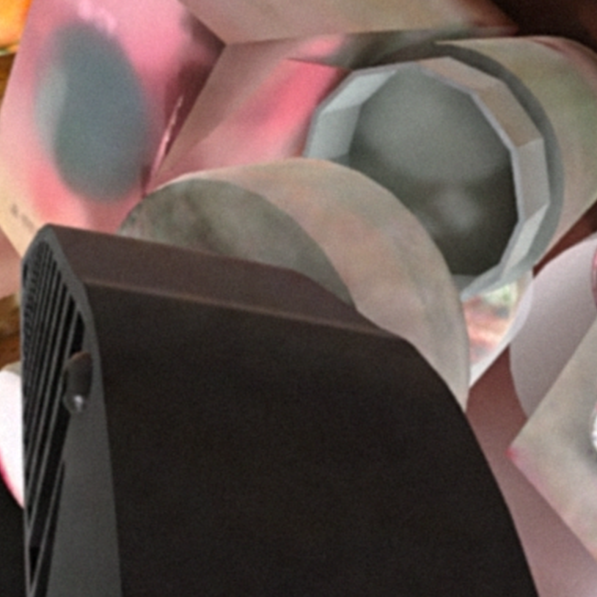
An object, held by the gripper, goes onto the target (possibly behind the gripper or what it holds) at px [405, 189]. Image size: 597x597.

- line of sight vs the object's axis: 41.2 degrees
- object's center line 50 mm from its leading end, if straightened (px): (80, 486)
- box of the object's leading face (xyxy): [184, 158, 469, 510]
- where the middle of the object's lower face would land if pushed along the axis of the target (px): (425, 262)
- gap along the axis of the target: 47.7 mm
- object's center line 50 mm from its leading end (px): (57, 436)

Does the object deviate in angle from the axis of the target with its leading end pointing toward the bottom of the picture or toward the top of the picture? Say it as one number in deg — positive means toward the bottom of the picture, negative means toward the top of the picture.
7.9

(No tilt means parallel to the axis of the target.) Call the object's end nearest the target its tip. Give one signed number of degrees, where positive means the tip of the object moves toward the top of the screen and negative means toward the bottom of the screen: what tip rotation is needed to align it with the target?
7.9
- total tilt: 8.0 degrees
